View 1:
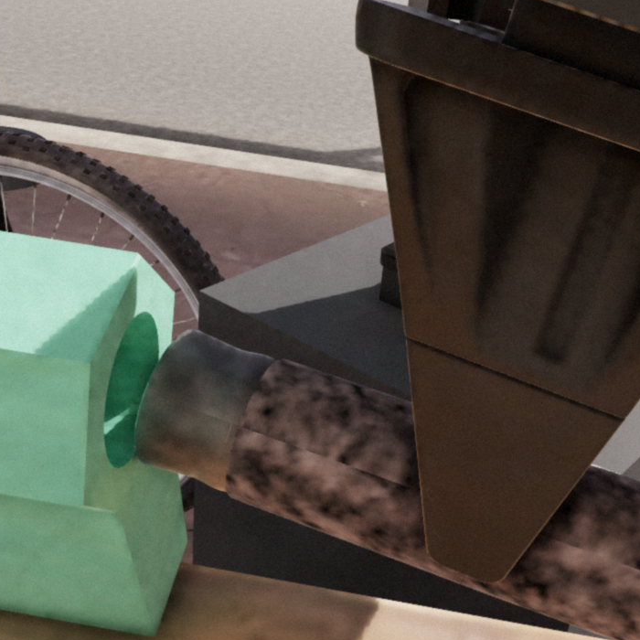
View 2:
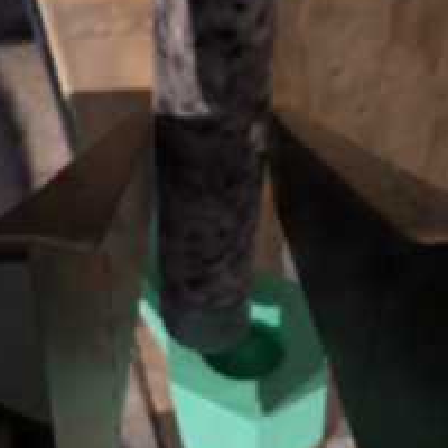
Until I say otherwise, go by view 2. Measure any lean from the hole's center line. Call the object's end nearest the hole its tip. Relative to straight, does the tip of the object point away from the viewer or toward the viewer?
toward

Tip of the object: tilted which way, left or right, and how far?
6.5° to the left

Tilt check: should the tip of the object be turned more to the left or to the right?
right

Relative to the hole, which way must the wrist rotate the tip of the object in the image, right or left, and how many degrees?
Right, 6.5 degrees

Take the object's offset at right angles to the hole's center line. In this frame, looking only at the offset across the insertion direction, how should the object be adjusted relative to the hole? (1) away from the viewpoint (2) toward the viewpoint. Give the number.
2

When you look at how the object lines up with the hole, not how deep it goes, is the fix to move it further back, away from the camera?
No

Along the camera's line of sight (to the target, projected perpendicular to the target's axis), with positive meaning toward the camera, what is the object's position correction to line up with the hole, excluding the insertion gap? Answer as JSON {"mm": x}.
{"mm": 3.3}

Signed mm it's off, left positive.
8.3 mm

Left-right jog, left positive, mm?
-8.3 mm
